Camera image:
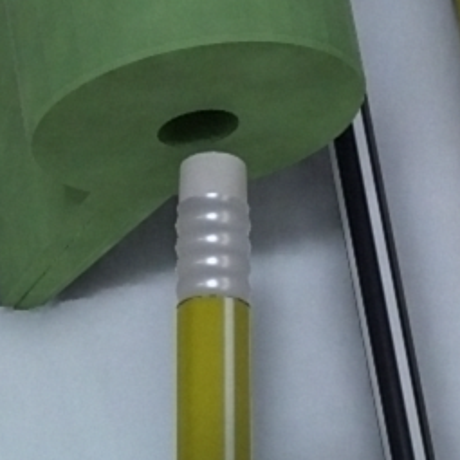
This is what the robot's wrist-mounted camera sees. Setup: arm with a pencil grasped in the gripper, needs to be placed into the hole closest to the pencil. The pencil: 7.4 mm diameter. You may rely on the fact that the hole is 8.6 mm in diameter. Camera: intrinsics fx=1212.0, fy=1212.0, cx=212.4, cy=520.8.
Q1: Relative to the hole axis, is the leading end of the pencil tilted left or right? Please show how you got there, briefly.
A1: Leading end at (213, 161)
20 mm back along its center line: (213, 355)
If it were straight, that would be at (247, 355)
The difference has a component of 33.2 px left
At about 10.26 px/mm, that's 33.2 / 10.26 = 3.2 mm
Its tail end leans asin(3.2 / 20) = 9° that way, so its leading end points right
=> right
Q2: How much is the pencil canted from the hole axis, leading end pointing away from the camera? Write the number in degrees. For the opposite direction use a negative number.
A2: 4
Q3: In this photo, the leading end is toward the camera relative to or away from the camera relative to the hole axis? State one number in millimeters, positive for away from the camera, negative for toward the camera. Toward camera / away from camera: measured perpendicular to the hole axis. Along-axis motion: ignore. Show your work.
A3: Leading end at (213, 161), hole at (198, 129)
Gap along the axis ≈ 5.5 mm
Pushed straight in, it lands at (203, 109)
Its miss has a component of 17.9 px toward the camera
Scale that way ≈ 4.23 px/mm
Offset = 17.9 / 4.23 = 4.2 mm
=> -4.2
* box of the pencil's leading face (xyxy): [179, 146, 246, 176]
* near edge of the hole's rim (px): (194, 110)
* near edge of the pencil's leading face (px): (210, 146)
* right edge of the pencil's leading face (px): (246, 160)
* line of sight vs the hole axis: 66°
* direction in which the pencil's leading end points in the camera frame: [0.00, -0.99, 0.17]
